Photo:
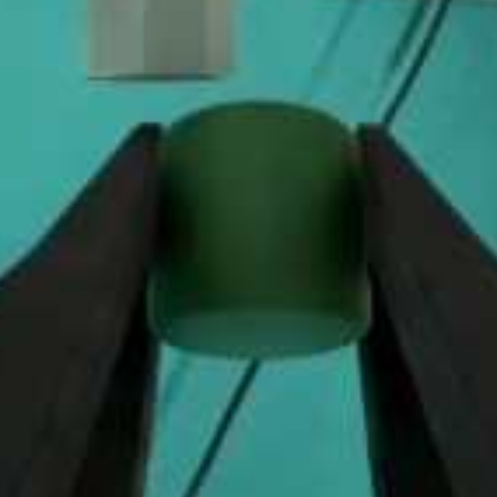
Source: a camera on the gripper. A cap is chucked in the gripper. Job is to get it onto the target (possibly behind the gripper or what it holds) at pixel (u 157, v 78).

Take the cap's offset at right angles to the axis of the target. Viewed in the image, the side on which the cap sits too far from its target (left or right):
Right

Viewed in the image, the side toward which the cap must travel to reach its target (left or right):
Left

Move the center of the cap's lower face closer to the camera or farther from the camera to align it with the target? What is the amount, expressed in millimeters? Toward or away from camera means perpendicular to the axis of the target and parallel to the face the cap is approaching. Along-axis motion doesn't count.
Hard to tell from this view: probably between 10.0 mm closer and 14.0 mm farther. A closer look or another angle would help.

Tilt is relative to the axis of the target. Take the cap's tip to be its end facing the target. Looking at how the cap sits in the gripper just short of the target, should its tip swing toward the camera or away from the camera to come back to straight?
Its tip should swing 26° toward the camera.

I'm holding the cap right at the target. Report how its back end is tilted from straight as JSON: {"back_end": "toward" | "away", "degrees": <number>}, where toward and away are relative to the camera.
{"back_end": "toward", "degrees": 26}
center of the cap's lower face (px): (258, 140)
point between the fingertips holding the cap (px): (259, 163)
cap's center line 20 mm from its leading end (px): (259, 317)
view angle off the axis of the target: 87 degrees
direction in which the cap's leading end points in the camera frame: [0.00, -0.84, 0.54]
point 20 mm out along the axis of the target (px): (156, 256)
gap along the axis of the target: 7.2 mm
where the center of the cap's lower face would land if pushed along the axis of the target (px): (257, 77)
